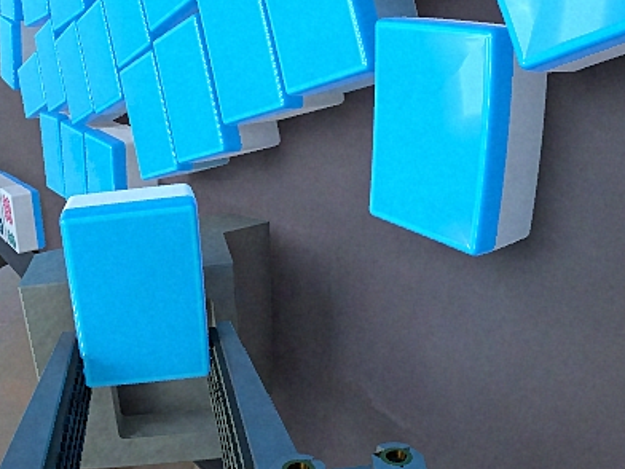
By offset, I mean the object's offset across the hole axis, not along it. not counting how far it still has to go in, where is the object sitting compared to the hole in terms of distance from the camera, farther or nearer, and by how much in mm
nearer, 41 mm
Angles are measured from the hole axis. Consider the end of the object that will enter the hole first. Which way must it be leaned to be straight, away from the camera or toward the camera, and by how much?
Toward the camera, 2°
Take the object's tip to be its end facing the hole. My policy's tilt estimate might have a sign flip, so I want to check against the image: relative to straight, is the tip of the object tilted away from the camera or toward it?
The tip is tilted away from the camera.
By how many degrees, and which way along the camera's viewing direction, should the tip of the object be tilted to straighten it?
2° toward the camera
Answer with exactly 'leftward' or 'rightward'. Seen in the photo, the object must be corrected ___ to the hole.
rightward
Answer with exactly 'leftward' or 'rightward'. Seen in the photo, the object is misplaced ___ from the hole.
leftward
